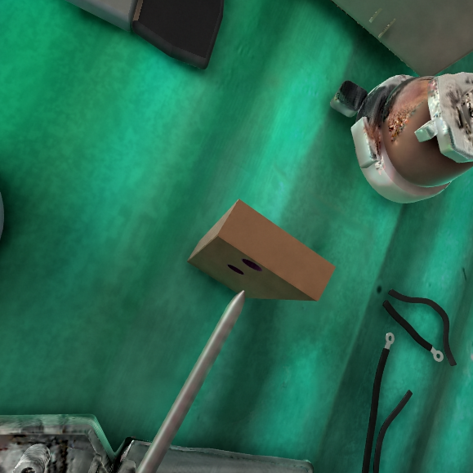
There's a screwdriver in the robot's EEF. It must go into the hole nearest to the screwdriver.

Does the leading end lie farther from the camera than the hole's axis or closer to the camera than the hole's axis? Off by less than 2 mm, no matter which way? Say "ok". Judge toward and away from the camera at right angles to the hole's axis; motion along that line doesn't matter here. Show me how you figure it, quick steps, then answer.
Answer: Leading end at (243, 291), hole at (251, 265)
Gap along the axis ≈ 10.4 mm
Pushed straight in, it lands at (256, 268)
Its miss has a component of 0.3 px farther from the camera
Scale that way ≈ 0.64 px/mm
Offset = 0.3 / 0.64 = 0.5 mm
Answer: ok

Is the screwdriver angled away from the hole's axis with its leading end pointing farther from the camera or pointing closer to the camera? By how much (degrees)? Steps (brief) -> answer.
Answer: If it were straight, the screwdriver would be seen about 81° from end-on
It's seen about 75° from end-on
Its back end leans 81 - 75 = 6° closer to the camera, so its leading end points farther from the camera
Answer: Farther, 6 degrees

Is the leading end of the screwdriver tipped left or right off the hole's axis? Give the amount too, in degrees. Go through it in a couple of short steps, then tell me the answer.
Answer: Leading end at (243, 291)
50 mm back along its center line: (175, 415)
If it were straight, that would be at (175, 411)
The difference has a component of 1.9 px right
At about 2.88 px/mm, that's 1.9 / 2.88 = 0.7 mm
Its back end leans asin(0.7 / 50) = 1° that way, so its leading end points left
Answer: Left, 1 degree

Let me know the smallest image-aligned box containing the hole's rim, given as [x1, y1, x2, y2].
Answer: [242, 259, 261, 270]

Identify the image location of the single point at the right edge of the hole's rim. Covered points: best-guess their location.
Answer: (261, 270)

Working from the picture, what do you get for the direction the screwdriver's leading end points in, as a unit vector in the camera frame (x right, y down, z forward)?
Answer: [0.47, -0.84, 0.27]
